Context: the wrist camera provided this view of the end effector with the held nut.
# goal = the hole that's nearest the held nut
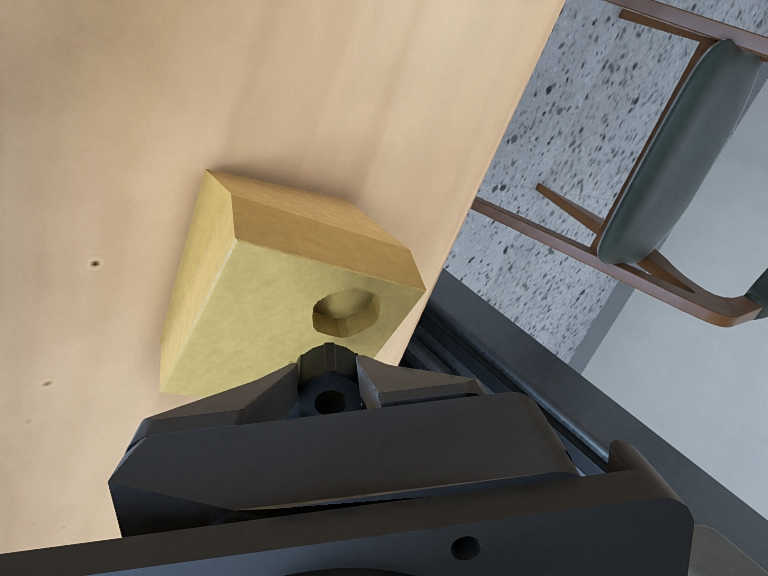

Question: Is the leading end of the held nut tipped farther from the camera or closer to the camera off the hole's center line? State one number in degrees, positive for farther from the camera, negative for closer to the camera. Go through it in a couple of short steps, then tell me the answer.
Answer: If it were straight, the held nut would be seen about 53° from end-on
It's seen about 37° from end-on
Its rear end leans 53 - 37 = 16° closer to the camera, so its leading end points farther from the camera
=> 16
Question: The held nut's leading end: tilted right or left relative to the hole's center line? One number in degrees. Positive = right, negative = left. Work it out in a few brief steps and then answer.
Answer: Leading end at [329, 369]
10 mm back along its center line: [330, 390]
If it were straight, that would be at [334, 395]
The difference has a component of 3.1 px left
At about 3.41 px/mm, that's 3.1 / 3.41 = 0.9 mm
Its rear end leans asin(0.9 / 10) = 5° that way, so its leading end points right
=> 5
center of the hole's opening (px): [346, 313]
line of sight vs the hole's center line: 48°
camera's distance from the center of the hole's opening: 19.4 cm
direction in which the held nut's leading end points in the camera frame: [-0.11, -0.49, 0.86]
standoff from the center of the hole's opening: 20.2 mm
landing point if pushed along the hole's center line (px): [319, 321]
